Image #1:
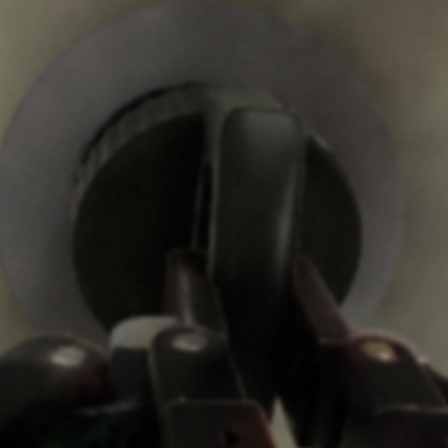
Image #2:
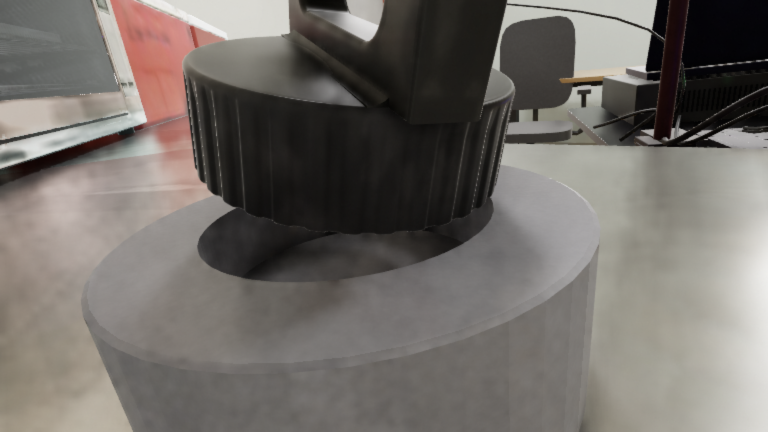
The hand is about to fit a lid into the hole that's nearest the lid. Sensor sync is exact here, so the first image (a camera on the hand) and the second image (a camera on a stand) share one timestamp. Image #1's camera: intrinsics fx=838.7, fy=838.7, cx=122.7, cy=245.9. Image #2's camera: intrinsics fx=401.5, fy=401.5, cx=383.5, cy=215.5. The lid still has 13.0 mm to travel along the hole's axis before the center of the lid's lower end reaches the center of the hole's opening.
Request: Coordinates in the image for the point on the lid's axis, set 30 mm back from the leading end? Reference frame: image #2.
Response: (357, 21)
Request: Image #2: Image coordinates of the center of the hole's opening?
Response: (347, 211)
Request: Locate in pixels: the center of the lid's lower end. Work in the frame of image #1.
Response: (206, 218)
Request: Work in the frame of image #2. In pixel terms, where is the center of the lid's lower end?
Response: (351, 157)
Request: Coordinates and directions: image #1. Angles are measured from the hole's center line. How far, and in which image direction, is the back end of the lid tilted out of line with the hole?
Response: 5° to the right
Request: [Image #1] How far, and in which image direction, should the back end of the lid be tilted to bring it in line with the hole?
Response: 5° to the left
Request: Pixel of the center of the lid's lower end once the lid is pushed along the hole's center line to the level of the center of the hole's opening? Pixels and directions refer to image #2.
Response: (358, 207)
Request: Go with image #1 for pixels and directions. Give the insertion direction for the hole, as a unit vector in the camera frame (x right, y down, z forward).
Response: [0.07, -0.15, 0.99]
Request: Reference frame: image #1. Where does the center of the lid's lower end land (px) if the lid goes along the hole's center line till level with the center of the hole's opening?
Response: (205, 212)
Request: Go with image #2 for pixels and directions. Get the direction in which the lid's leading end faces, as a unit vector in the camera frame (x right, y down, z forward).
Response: [-0.09, 0.85, 0.52]
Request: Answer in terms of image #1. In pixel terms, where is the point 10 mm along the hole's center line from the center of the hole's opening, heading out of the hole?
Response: (194, 218)
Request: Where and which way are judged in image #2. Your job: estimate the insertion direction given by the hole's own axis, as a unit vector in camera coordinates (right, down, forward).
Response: [0.11, 0.93, 0.34]
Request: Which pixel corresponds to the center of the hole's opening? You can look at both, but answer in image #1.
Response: (193, 214)
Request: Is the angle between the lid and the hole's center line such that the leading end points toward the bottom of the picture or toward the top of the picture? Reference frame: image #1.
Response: Up
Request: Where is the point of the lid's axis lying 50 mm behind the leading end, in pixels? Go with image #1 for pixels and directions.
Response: (234, 311)
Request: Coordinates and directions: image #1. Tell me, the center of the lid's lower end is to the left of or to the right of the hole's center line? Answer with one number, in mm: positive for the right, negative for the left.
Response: 3
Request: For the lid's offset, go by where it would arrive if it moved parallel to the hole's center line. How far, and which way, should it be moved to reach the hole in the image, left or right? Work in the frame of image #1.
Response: 3 mm left
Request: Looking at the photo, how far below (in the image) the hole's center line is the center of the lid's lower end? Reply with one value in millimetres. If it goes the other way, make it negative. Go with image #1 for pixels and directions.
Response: 0
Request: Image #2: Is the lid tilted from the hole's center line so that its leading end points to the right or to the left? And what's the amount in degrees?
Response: Left, 10°
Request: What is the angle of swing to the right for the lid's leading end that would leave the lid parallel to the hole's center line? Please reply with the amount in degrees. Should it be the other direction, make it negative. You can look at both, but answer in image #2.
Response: 10
